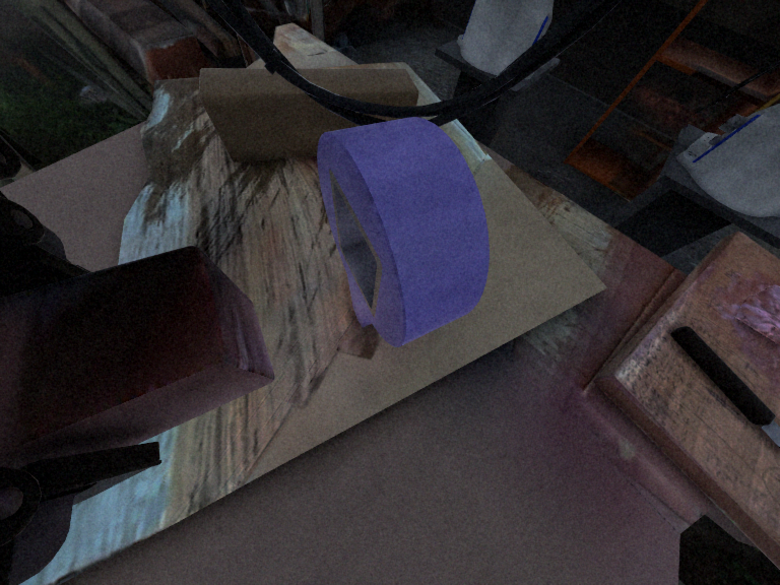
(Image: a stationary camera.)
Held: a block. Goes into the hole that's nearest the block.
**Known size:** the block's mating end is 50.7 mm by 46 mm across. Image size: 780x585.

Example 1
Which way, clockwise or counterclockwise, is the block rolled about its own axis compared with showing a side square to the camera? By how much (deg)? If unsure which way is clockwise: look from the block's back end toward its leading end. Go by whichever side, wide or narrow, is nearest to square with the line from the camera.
counterclockwise, 26.8°
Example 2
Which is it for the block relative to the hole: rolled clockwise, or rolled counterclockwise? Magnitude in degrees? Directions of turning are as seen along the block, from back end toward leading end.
counterclockwise, 0.3°
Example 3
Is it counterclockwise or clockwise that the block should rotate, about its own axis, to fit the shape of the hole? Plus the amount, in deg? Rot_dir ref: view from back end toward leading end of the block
clockwise, 0.3°
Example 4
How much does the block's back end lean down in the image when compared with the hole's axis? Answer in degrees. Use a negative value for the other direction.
-0.2
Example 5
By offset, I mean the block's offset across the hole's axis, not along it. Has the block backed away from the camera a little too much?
No
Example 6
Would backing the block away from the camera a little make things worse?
No
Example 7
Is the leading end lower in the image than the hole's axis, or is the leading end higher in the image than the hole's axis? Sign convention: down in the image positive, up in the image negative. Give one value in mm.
12
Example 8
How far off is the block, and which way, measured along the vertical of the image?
12 mm toward the bottom
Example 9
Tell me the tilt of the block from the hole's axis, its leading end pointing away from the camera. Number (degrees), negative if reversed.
0.5
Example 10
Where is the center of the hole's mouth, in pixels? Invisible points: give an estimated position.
(354, 253)
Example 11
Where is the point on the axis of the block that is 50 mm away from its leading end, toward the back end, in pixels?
(89, 378)
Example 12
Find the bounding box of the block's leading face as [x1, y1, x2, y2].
[197, 241, 278, 380]
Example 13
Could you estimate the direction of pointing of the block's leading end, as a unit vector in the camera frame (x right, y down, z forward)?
[0.89, -0.36, 0.29]
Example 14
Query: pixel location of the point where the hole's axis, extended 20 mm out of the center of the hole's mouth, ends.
(317, 266)
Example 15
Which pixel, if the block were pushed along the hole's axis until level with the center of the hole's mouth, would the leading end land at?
(369, 274)
